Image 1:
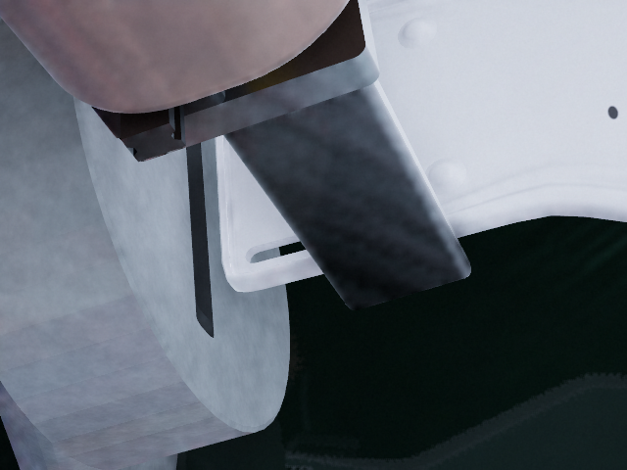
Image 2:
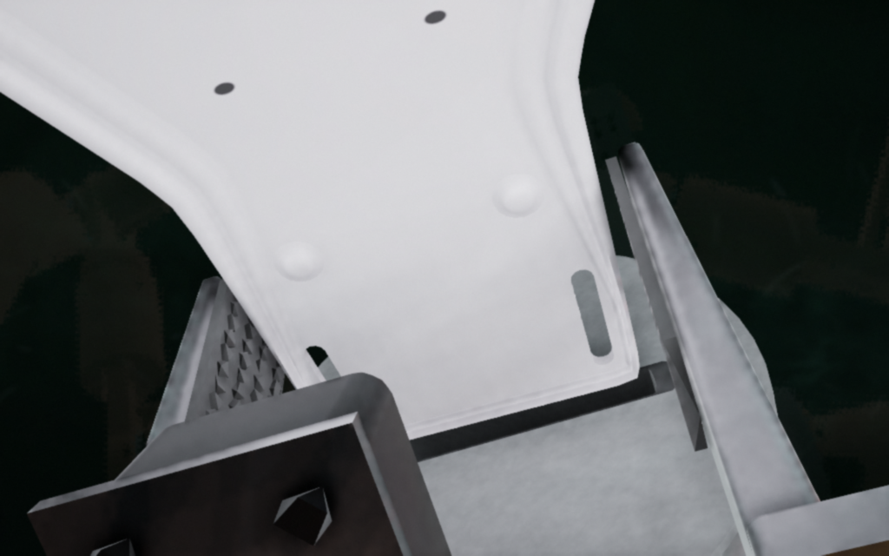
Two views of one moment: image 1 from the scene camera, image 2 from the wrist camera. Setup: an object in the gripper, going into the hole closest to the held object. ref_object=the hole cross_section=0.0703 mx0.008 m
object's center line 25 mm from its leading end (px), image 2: (450, 326)
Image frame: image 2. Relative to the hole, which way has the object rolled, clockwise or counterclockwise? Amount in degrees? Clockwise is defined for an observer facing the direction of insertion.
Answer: 1° clockwise
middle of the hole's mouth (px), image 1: (196, 185)
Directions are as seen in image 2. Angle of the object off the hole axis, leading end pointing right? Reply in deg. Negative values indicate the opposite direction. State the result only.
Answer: 0
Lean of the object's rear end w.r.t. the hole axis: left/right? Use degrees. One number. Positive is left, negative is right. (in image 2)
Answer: 0
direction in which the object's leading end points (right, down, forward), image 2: [0.32, 0.74, 0.59]
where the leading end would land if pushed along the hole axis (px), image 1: (191, 179)
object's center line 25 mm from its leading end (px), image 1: (323, 137)
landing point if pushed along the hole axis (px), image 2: (497, 432)
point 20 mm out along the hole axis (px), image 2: (467, 360)
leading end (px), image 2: (487, 410)
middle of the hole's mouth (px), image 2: (496, 424)
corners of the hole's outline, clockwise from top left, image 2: (347, 453), (650, 366), (658, 392), (346, 480)
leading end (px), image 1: (220, 170)
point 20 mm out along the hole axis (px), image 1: (276, 158)
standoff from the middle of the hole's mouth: 7.2 mm
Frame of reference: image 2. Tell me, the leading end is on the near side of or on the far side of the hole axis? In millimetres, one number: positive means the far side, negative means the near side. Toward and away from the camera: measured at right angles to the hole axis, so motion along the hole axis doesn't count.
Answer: -2.3
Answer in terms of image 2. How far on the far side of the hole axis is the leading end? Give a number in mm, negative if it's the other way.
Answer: -2.3
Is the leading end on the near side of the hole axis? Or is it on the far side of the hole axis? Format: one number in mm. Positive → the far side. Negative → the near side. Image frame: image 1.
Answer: -1.8
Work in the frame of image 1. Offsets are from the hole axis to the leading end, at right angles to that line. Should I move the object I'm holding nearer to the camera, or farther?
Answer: I should move it farther.
